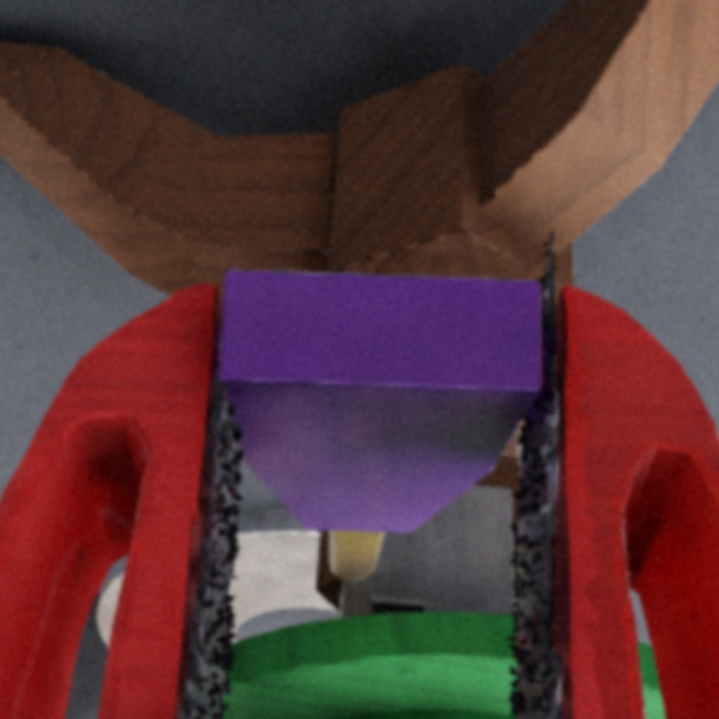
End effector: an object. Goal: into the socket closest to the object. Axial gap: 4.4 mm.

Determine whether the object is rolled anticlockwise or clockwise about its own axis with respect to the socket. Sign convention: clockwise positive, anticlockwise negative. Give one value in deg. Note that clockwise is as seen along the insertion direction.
-2.3
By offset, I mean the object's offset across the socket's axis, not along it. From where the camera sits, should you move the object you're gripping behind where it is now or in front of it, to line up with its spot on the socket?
In front
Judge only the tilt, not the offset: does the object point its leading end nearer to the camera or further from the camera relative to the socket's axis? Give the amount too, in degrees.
21.1° further
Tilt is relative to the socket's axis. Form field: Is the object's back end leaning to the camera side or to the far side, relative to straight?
The back end leans 21.1° to the camera side.
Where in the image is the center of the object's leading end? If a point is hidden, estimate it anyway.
[352, 559]
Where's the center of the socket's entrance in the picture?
[398, 624]
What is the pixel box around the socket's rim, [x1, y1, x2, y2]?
[371, 599, 424, 649]
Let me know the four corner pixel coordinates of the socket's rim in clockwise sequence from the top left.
[373, 599], [424, 603], [423, 649], [371, 645]
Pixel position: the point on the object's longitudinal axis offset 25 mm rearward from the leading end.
[357, 517]
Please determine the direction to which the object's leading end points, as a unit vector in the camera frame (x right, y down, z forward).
[-0.02, 0.19, 0.98]
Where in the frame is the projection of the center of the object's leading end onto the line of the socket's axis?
[402, 606]
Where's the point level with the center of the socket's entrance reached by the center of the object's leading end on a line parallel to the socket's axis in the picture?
[349, 578]
